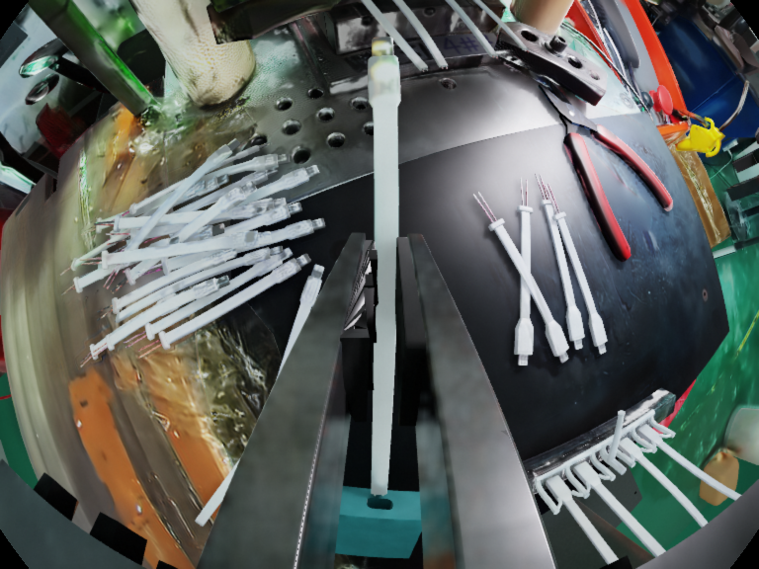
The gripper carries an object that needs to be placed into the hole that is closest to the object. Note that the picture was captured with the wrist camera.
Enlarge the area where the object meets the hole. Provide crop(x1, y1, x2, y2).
crop(320, 440, 420, 540)
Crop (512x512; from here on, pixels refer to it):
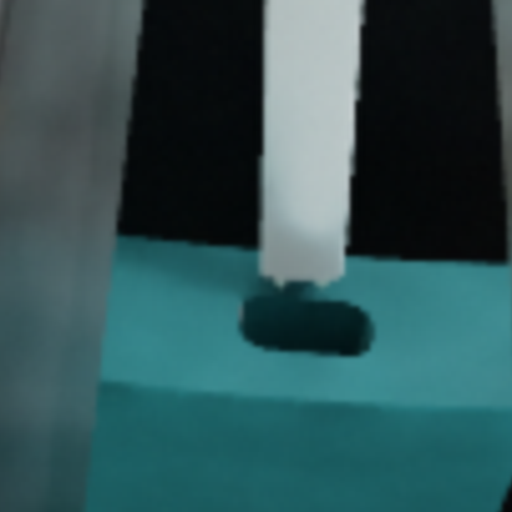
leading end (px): x=301, y=284
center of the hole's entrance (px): x=306, y=325
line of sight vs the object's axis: 38°
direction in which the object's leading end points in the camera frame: [0.00, 0.97, 0.23]
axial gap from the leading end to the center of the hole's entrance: 0.7 mm
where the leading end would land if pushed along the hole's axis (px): x=300, y=289
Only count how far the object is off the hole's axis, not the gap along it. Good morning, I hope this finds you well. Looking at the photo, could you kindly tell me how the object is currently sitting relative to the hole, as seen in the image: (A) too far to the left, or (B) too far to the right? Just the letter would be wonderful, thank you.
A
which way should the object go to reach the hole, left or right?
right
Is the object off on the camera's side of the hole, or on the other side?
the other side
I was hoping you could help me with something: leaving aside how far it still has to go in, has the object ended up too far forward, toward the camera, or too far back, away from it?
back
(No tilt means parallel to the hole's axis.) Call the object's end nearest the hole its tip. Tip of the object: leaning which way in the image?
Right
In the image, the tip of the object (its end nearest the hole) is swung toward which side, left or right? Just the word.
right
